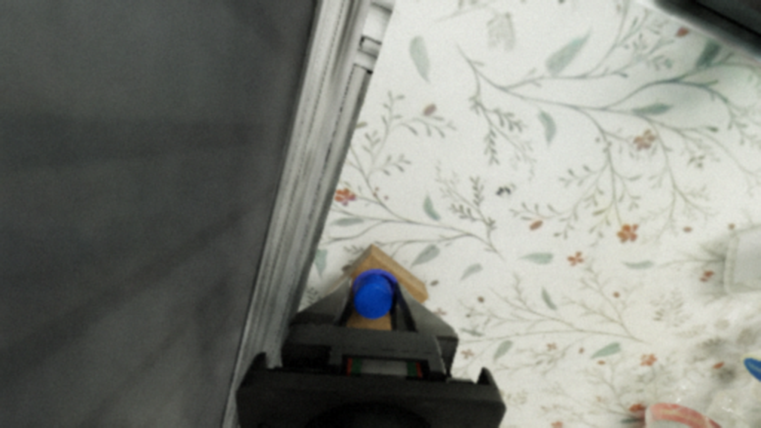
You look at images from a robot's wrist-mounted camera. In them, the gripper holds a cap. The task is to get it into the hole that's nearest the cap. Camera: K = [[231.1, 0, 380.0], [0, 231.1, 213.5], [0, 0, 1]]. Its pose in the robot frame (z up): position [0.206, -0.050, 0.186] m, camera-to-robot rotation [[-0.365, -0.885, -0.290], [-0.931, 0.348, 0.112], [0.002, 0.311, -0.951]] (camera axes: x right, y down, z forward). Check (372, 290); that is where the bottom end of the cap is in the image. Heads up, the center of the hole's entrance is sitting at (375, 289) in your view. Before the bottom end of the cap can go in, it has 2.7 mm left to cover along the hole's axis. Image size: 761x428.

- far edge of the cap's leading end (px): (372, 307)
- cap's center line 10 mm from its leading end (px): (372, 297)
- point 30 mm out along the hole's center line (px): (375, 315)
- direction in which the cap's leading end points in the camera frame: [-0.02, -0.20, 0.98]
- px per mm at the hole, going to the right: 1.2
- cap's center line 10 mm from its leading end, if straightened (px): (372, 298)
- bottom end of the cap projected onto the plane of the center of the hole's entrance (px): (373, 288)

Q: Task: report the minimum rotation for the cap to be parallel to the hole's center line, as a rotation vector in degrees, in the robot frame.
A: [-4, -5, 0]

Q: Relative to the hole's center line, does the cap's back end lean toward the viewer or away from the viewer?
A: toward

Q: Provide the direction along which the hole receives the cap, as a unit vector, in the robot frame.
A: [0.00, 0.00, -1.00]

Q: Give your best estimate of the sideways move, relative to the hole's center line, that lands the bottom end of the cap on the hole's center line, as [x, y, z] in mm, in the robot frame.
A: [-1.4, -2.1, 0.0]

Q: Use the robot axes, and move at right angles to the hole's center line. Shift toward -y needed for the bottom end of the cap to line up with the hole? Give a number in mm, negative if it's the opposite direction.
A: 2

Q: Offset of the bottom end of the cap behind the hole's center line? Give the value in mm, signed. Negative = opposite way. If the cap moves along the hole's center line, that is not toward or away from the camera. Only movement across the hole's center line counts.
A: 0
